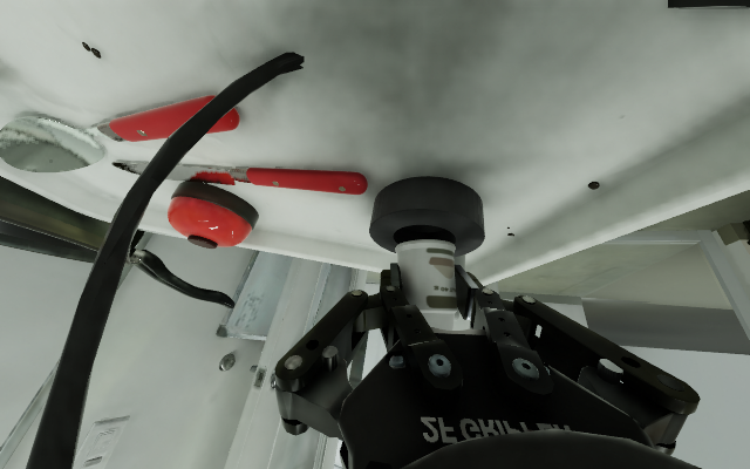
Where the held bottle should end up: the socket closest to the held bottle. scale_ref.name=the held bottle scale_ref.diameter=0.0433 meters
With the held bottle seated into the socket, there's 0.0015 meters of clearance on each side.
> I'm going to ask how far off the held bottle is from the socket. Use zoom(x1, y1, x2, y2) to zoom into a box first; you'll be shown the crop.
zoom(310, 180, 490, 360)
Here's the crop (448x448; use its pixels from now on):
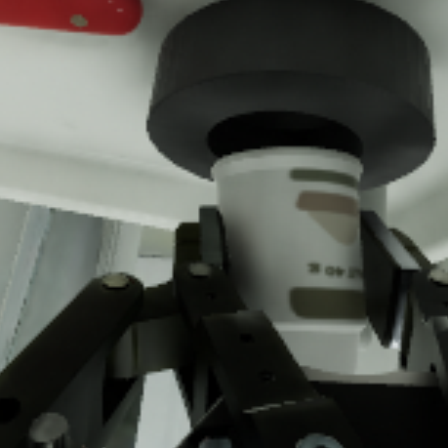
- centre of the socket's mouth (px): (282, 147)
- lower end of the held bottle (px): (284, 166)
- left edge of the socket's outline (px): (206, 142)
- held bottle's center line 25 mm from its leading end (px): (288, 252)
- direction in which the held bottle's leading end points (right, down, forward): [0.03, -0.95, 0.30]
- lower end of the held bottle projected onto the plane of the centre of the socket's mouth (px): (285, 148)
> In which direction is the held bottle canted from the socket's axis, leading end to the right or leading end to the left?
left
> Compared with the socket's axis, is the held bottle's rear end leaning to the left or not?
no
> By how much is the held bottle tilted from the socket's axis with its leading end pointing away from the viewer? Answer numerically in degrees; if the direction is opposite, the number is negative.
-9
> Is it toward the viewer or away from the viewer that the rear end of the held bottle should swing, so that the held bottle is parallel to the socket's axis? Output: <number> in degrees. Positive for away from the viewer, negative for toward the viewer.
-9
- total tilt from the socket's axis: 10°
